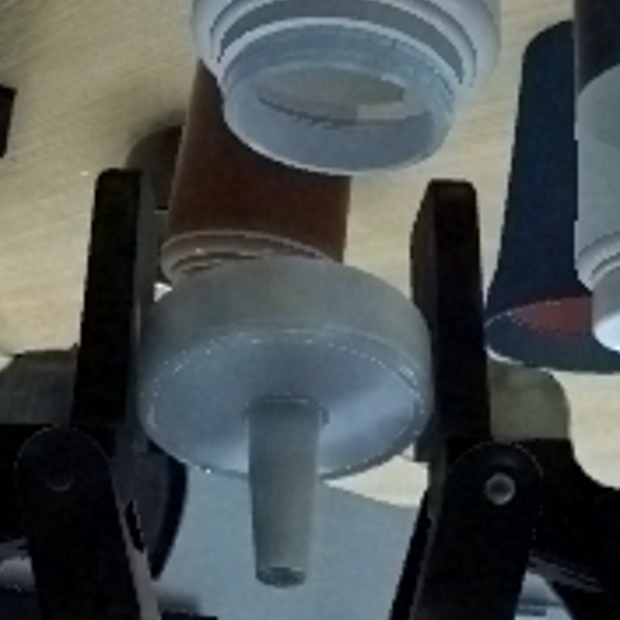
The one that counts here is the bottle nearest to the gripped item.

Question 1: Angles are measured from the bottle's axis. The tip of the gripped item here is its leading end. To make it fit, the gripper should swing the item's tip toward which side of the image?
Right
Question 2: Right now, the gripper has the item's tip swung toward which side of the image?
Left
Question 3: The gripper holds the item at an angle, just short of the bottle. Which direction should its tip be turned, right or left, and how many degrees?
Right, 6 degrees
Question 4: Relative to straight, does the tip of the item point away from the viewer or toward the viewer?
away
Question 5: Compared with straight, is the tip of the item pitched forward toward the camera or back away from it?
The tip is pitched back away from the camera.
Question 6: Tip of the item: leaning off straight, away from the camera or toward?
Away
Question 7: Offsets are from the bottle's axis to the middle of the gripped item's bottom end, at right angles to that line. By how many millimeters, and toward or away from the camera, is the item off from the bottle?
2.4 mm away from the camera.
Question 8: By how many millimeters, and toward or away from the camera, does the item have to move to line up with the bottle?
2.4 mm toward the camera.
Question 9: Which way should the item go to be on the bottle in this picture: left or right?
right
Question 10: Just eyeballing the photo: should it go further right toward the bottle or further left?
It should go further right.
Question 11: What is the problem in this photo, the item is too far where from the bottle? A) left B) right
A
